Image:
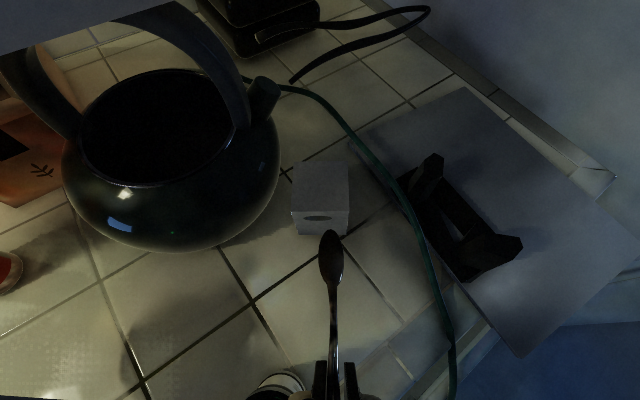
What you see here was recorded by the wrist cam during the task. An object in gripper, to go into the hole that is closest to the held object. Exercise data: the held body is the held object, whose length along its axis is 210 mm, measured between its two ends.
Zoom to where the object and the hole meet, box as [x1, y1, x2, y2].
[270, 170, 400, 300]
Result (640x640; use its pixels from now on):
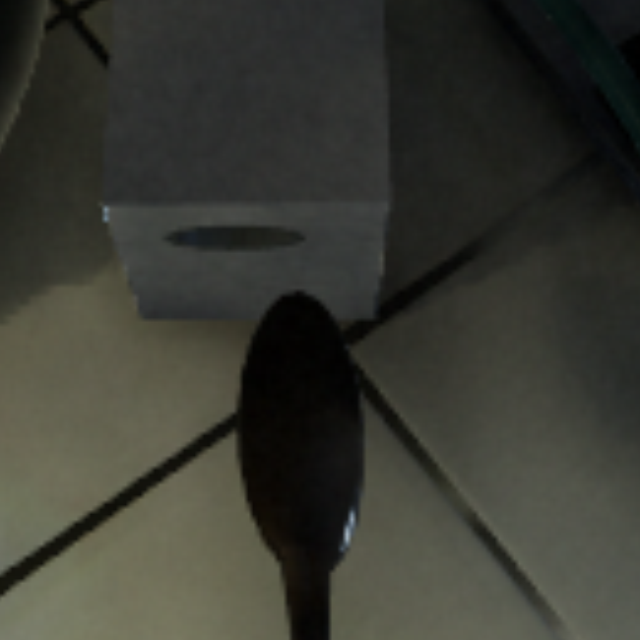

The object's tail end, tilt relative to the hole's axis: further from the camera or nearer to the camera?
Nearer

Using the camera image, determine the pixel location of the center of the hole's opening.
(234, 238)

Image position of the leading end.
(297, 291)

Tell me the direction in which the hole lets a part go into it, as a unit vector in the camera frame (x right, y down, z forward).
[0.01, -0.90, 0.44]

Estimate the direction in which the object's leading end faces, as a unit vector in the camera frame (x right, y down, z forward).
[0.00, -0.71, 0.70]

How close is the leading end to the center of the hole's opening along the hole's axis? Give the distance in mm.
12.7 mm

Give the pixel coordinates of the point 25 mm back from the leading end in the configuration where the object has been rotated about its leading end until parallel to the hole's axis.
(297, 420)

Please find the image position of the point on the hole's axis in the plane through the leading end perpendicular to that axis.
(233, 298)

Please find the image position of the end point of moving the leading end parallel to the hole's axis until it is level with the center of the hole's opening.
(296, 230)
